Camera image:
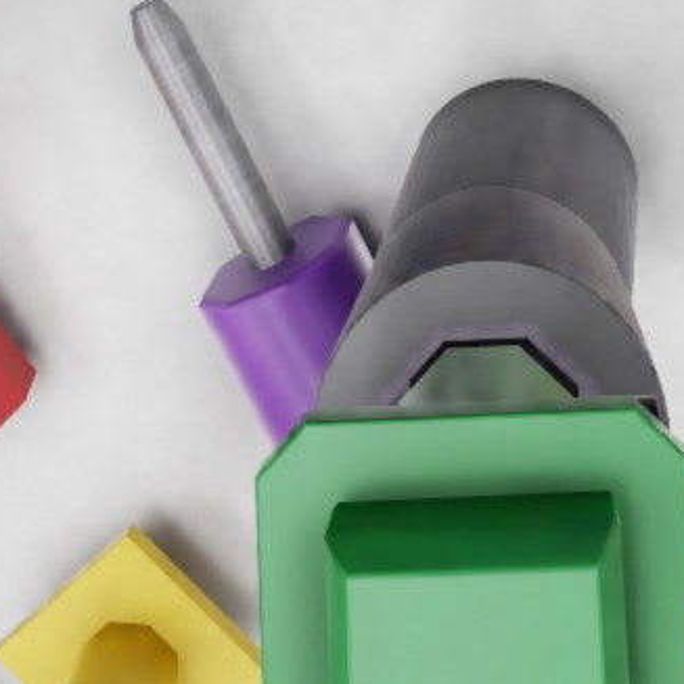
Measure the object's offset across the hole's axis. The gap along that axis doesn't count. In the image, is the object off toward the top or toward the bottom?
Top
